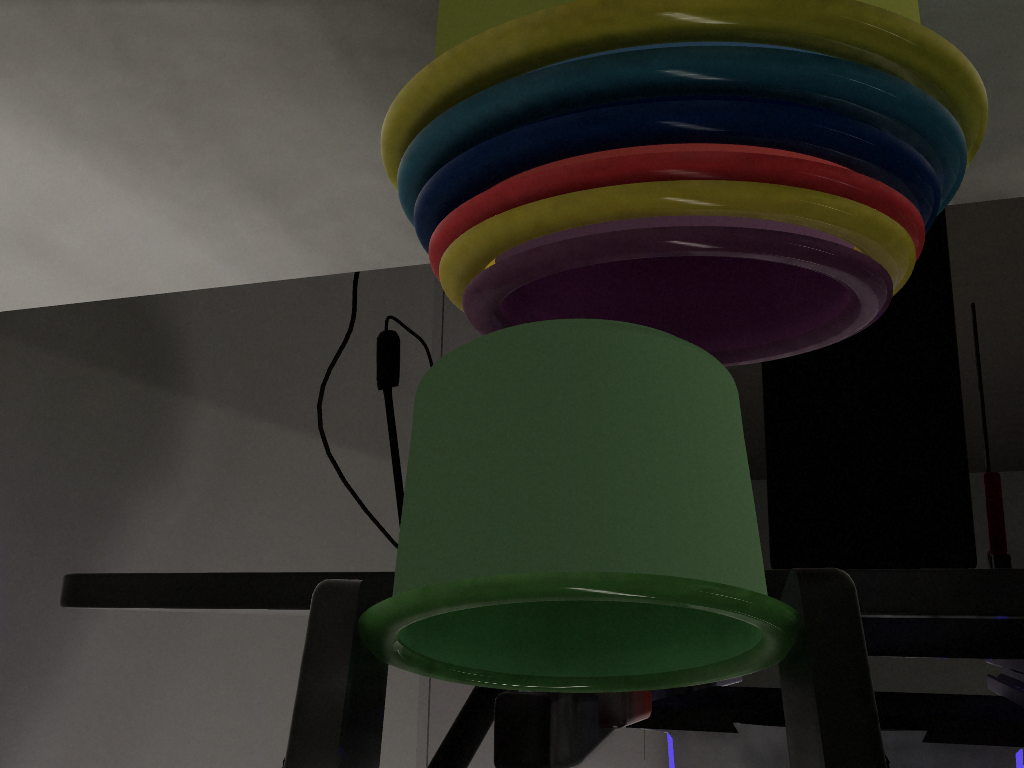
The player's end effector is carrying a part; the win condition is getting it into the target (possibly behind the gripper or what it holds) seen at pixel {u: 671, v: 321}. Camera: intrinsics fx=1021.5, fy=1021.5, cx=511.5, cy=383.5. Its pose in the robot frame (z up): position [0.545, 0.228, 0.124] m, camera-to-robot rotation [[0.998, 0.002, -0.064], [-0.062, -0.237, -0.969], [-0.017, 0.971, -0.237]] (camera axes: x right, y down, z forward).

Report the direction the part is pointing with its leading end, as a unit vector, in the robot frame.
[-0.02, -0.24, -0.97]
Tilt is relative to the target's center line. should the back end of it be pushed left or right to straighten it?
left
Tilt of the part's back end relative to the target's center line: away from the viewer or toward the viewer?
Toward
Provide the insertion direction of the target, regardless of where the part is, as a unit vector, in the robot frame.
[0.00, 0.00, -1.00]
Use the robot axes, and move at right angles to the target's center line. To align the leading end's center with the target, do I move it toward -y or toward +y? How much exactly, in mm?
0.6 mm +y
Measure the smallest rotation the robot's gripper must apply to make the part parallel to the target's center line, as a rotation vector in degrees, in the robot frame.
[14, -1, 0]
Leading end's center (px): [574, 390]
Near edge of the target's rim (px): [680, 258]
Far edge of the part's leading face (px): [581, 451]
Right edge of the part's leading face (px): [728, 385]
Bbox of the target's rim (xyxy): [497, 260, 853, 365]
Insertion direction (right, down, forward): [0.02, -0.97, 0.24]
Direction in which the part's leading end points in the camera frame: [0.02, -0.89, 0.46]
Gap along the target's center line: 10.0 mm
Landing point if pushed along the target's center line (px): [575, 322]
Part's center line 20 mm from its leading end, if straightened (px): [574, 533]
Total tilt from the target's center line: 14°
